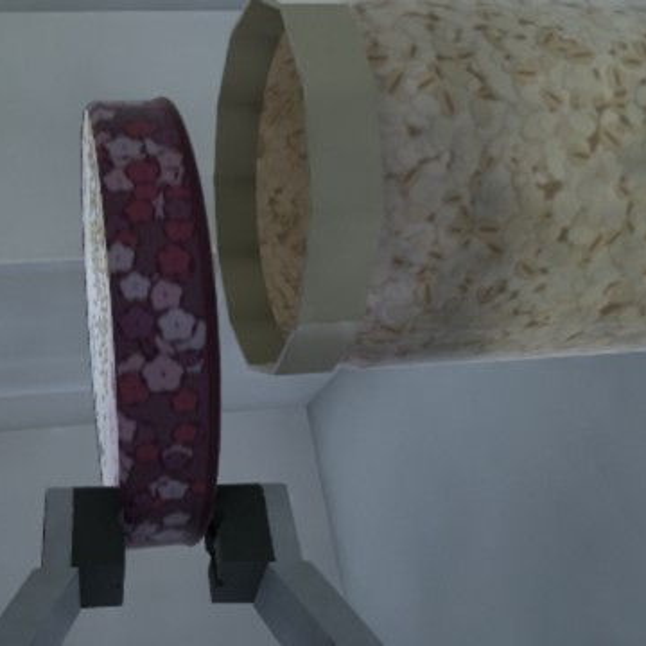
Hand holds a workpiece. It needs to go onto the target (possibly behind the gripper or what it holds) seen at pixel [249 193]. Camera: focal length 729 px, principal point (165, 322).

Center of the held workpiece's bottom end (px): (172, 321)
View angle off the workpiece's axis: 81°
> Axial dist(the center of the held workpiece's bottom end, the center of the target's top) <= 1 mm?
No
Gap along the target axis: 2.30 cm
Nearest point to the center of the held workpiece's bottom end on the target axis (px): (160, 196)
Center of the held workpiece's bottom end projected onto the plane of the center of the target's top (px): (265, 316)
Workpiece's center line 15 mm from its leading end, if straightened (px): (110, 325)
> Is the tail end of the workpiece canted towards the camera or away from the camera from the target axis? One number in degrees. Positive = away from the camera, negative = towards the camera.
-1
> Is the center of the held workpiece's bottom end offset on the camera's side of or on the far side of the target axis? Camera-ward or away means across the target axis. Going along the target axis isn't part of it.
Camera's side
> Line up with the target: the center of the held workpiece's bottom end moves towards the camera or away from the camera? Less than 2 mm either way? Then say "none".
Away
